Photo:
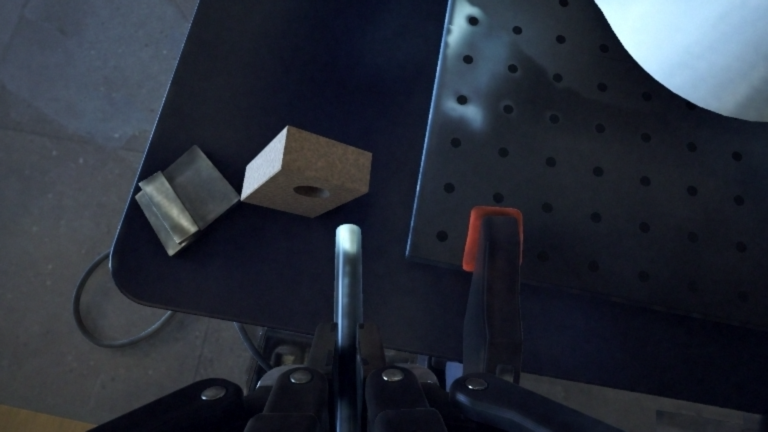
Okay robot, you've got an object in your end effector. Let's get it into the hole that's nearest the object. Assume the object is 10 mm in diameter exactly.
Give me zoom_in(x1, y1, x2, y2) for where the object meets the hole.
zoom_in(230, 120, 460, 350)
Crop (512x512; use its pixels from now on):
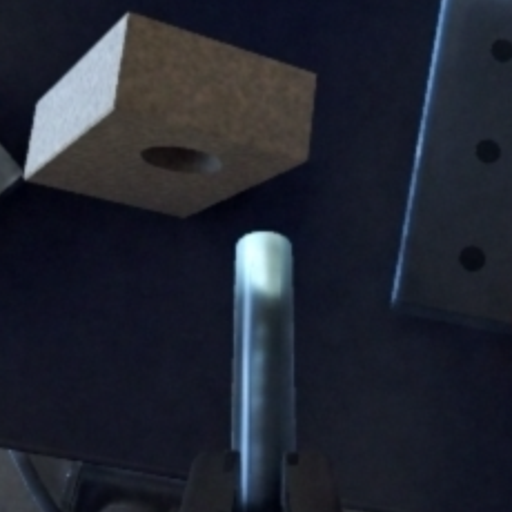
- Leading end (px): (263, 246)
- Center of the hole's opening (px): (181, 160)
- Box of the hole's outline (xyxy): [140, 146, 222, 173]
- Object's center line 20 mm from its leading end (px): (263, 343)
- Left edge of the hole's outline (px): (140, 154)
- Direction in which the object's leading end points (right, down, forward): [-0.04, -0.80, 0.59]
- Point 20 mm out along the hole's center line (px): (167, 261)
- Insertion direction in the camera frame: [0.09, -0.96, 0.27]
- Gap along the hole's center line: 17 mm
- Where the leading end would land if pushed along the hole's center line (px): (274, 156)

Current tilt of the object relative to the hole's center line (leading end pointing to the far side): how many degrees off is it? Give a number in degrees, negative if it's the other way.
22

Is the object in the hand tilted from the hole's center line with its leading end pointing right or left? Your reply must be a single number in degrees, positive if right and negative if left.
-4

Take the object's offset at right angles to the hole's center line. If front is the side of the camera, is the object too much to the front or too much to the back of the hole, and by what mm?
Too much to the front, 9 mm.
